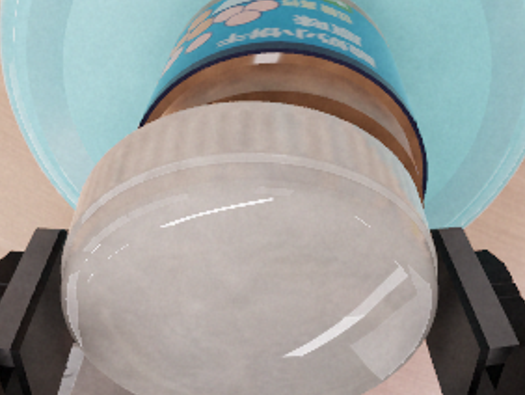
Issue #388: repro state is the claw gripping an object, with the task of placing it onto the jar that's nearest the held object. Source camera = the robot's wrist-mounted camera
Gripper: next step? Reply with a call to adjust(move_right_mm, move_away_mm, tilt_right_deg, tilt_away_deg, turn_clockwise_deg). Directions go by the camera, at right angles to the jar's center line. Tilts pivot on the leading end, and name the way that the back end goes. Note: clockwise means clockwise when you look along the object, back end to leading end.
adjust(5.3, -0.8, -4, -6, 0)
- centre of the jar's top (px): x=276, y=221
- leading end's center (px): x=249, y=242
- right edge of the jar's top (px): x=423, y=226
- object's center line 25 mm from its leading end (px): x=249, y=341
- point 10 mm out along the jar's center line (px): x=275, y=252
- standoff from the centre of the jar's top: 6.5 mm
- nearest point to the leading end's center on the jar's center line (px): x=275, y=241
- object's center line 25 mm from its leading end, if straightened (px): x=240, y=331
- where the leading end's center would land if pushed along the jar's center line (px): x=251, y=223
